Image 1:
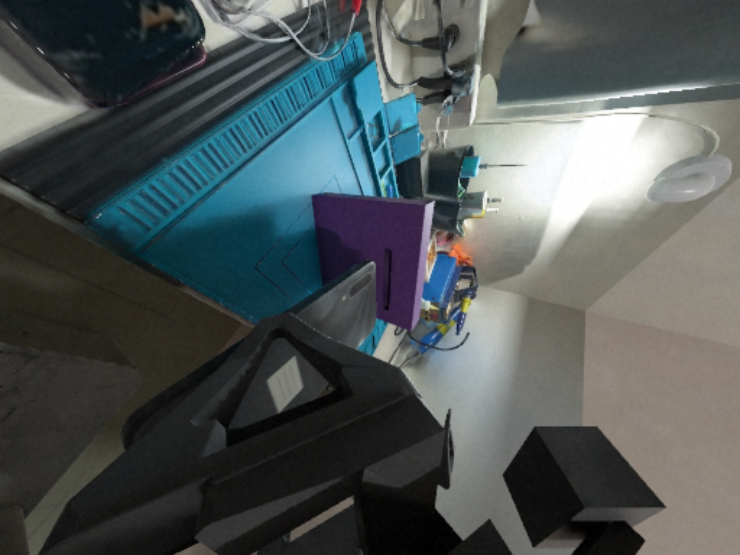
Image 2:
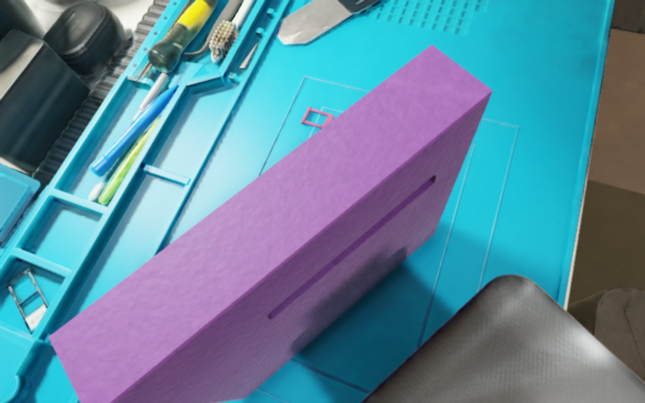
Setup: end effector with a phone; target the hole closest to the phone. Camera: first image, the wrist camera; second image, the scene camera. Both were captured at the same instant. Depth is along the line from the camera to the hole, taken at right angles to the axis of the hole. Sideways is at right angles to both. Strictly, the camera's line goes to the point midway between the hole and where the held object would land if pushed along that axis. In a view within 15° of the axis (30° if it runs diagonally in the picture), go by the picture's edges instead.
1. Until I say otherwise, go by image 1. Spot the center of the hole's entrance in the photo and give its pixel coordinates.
[386, 281]

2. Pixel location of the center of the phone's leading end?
[373, 294]

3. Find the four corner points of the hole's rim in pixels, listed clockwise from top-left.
[384, 247], [391, 249], [389, 311], [382, 308]

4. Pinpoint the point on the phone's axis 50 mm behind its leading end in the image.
[339, 325]

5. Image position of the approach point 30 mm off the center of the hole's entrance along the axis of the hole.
[372, 294]

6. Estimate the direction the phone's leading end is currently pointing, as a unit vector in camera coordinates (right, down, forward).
[0.51, -0.41, 0.75]

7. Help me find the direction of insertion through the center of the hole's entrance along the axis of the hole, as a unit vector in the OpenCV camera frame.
[0.52, -0.41, 0.75]

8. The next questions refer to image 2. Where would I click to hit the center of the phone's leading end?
[422, 344]

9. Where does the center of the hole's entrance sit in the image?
[355, 244]

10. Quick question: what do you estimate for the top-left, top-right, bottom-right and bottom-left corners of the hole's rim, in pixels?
[265, 316], [437, 172], [434, 183], [271, 319]

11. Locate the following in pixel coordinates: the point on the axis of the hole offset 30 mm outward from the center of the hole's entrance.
[417, 312]

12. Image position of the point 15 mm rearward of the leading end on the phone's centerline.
[460, 386]

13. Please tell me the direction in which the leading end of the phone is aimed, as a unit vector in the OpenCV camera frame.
[-0.63, -0.68, 0.37]

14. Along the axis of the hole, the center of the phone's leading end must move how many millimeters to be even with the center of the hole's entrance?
37.6 mm

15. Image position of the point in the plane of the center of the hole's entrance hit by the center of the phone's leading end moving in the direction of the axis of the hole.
[340, 252]

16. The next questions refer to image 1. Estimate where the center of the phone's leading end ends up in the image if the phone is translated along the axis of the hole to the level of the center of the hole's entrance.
[391, 277]

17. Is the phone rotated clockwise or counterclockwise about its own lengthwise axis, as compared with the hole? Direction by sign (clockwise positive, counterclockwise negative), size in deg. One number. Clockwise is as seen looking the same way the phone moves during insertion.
-0.7

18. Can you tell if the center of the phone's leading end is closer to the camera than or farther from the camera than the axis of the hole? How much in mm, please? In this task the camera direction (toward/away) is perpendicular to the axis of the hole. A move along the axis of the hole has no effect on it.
closer, 8.1 mm

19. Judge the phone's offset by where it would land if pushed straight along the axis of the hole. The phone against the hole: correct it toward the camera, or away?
away

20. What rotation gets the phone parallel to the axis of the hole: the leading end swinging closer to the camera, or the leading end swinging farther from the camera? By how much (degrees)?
farther, 0.1 degrees

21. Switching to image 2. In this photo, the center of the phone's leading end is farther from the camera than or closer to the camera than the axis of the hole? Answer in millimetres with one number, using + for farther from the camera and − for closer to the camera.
-6.0

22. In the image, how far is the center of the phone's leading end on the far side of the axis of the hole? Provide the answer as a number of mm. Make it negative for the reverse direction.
-6.0
